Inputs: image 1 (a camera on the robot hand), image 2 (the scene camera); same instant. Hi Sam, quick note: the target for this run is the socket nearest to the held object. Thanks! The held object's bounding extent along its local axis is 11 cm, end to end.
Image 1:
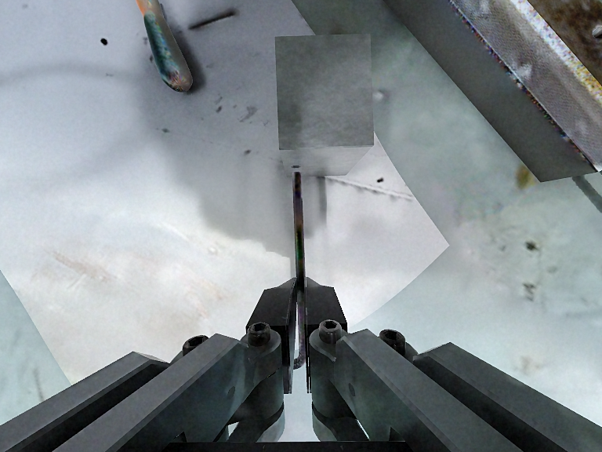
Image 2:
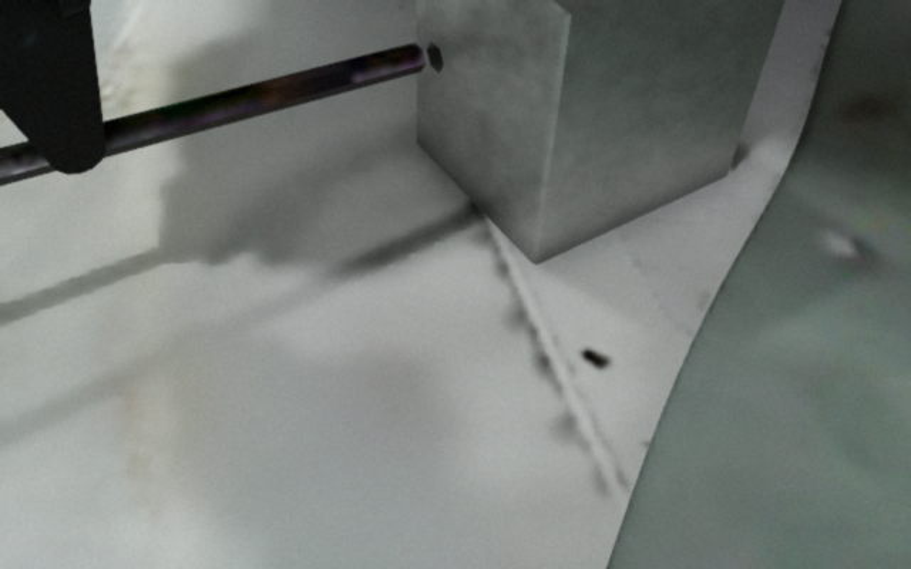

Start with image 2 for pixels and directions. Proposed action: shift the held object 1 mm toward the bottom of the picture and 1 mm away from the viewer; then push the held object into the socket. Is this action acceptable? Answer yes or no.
No. Tilt the held object's back end 3° toward the bottom of the picture and 3° away from the viewer, pivoting on its leading end. Then make that move, and slide it straight in.
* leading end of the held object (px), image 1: (296, 172)
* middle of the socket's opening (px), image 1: (295, 166)
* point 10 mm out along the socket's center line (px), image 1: (296, 183)
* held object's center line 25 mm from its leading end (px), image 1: (298, 215)
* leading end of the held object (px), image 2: (418, 57)
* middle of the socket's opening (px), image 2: (435, 57)
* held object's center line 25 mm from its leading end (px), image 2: (298, 88)
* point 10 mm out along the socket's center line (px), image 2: (390, 72)
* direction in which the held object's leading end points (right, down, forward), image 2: [0.83, -0.34, 0.44]
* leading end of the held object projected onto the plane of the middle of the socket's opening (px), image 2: (436, 51)
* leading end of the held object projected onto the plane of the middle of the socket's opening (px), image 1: (296, 166)

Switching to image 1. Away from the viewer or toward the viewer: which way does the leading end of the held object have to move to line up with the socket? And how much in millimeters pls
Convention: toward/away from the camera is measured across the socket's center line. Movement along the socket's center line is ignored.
away, 2 mm

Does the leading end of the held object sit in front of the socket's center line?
yes

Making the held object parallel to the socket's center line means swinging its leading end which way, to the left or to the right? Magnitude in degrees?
0°

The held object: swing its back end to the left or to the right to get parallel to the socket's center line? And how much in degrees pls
0°
